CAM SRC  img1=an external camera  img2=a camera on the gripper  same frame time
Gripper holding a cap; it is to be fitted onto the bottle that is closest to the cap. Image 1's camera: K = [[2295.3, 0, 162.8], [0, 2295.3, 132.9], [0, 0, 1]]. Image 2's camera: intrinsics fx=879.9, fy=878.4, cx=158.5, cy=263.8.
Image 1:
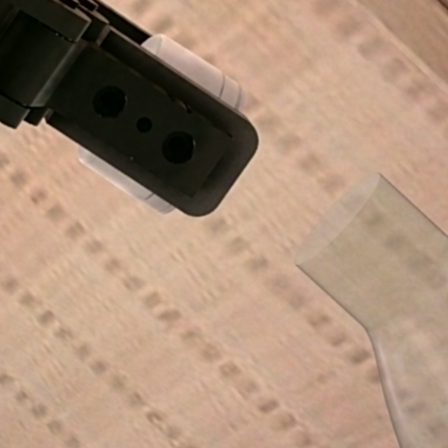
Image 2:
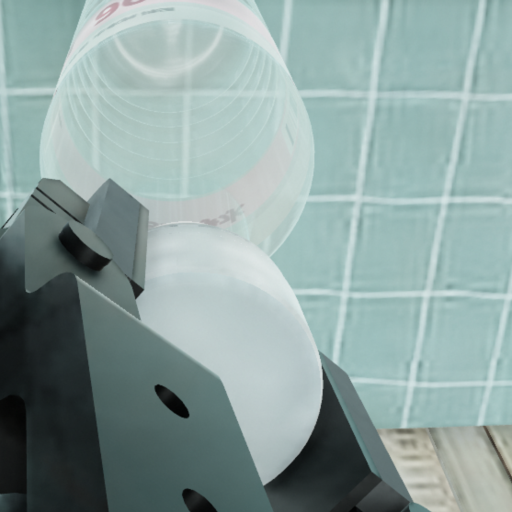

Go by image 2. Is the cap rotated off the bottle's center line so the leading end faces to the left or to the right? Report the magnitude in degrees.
Left, 1°
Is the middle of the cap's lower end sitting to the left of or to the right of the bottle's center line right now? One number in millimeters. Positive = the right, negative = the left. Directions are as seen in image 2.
-0.1
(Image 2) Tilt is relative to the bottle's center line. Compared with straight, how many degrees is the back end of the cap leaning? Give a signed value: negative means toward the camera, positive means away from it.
-11°
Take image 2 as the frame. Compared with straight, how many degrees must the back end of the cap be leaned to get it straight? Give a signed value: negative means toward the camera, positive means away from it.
+11°
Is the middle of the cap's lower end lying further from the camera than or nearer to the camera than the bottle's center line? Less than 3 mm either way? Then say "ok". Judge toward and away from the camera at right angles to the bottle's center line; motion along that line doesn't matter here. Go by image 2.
Nearer
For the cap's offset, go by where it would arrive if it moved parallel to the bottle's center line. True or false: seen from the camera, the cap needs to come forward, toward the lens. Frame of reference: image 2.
False
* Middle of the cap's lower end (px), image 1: [202, 150]
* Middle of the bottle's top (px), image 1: [336, 218]
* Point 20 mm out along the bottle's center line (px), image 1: [266, 153]
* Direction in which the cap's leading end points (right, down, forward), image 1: [0.82, 0.54, 0.21]
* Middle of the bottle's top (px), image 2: [183, 288]
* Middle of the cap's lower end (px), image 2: [185, 329]
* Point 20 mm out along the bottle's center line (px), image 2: [187, 351]
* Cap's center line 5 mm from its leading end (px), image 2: [187, 343]
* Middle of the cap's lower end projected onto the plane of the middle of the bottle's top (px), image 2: [180, 231]
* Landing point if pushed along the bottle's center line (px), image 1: [313, 252]
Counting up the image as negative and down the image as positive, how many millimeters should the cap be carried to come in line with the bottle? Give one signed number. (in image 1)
-8.5 mm
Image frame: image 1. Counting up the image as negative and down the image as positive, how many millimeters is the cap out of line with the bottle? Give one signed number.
+8.5 mm
